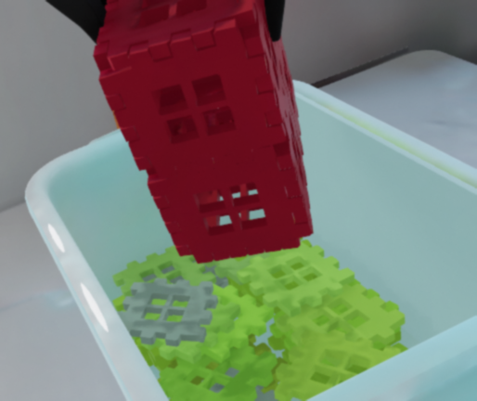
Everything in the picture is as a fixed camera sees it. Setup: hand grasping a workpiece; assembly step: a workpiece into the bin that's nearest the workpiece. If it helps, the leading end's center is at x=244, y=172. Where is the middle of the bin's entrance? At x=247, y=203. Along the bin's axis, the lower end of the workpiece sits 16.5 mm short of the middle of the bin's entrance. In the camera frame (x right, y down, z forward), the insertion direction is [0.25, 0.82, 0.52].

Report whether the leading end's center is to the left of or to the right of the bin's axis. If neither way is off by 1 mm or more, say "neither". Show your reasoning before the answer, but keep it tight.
Leading end at x=244, y=172, bin at x=247, y=203
Gap along the axis ≈ 16.5 mm
Pushed straight in, it lands at x=250, y=202
Its miss has a component of 3.2 px to the right
Scale that way ≈ 2.2 px/mm
Offset = 3.2 / 2.2 = 1.5 mm
So: right
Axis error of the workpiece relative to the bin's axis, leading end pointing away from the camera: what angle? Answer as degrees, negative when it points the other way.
9
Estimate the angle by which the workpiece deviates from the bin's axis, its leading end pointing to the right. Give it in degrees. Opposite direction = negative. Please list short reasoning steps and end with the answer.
Leading end at x=244, y=172
50 mm back along its center line: x=215, y=83
If it were straight, that would be at x=226, y=70
The difference has a component of 13.3 px to the left
At about 2.49 px/mm, that's 13.3 / 2.49 = 5.3 mm
Its upper end leans asin(5.3 / 50) = 6° that way, so its leading end points to the right
So: 6
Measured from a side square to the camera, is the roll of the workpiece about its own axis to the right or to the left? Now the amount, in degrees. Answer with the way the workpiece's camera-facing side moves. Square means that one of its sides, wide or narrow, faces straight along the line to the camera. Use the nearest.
11° left
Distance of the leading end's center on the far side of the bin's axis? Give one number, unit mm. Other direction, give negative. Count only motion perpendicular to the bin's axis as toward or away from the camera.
0.1
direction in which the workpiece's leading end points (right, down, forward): [0.35, 0.70, 0.62]
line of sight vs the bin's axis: 56°
